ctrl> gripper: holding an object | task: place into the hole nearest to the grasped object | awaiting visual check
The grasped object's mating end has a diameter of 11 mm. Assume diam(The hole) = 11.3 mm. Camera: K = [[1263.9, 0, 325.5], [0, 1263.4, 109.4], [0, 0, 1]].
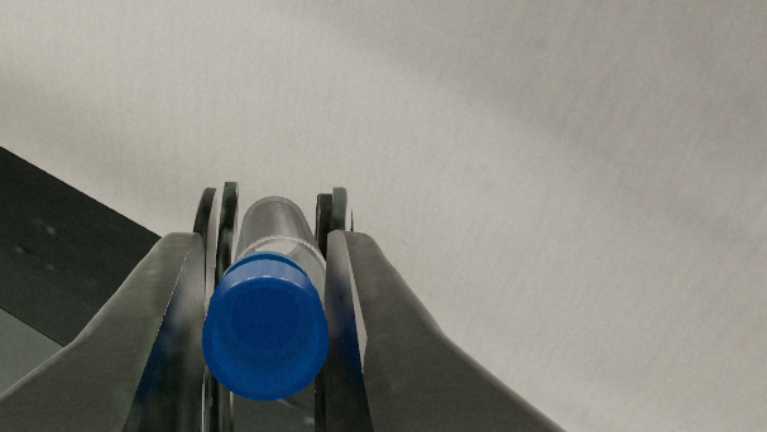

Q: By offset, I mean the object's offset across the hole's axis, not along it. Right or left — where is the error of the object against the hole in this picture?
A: Left
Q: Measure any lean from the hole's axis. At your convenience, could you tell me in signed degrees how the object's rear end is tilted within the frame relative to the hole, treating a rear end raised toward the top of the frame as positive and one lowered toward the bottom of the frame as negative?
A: -8°
